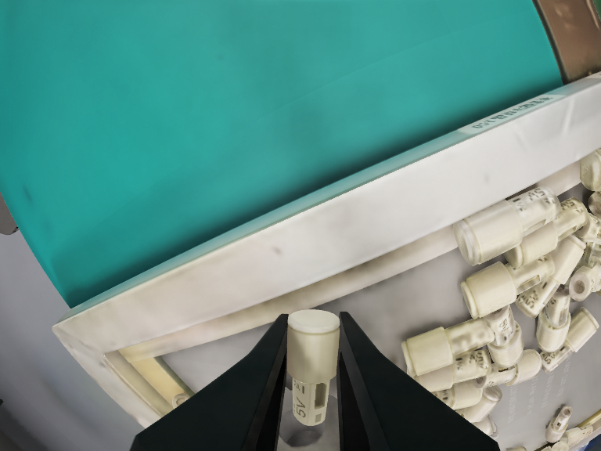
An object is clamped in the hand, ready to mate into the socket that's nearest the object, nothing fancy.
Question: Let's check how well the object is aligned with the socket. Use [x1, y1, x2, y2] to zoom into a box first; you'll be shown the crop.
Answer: [170, 231, 390, 451]
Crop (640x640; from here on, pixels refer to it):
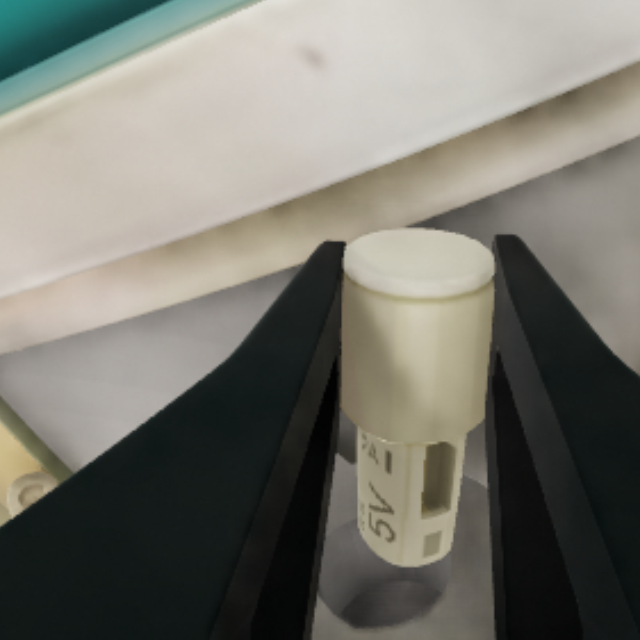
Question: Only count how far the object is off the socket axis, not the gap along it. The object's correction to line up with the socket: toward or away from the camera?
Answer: Away
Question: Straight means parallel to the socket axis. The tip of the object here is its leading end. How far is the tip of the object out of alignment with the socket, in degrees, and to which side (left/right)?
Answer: 12 degrees, left
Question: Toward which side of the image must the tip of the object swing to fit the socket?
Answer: Right
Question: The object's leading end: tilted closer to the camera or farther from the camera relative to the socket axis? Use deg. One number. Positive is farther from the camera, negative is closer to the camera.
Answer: -15
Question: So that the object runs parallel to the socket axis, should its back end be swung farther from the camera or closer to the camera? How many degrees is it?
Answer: Closer, 15°
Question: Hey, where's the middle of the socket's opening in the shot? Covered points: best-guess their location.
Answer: (377, 569)
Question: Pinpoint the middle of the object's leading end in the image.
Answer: (404, 537)
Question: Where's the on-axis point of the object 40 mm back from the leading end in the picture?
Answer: (417, 286)
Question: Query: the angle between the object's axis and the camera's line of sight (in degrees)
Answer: 51°
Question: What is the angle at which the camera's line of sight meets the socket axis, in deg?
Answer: 33°
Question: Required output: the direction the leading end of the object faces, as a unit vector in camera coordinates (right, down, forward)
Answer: [-0.03, 1.00, 0.07]
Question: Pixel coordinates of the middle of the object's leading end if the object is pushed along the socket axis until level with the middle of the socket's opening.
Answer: (416, 587)
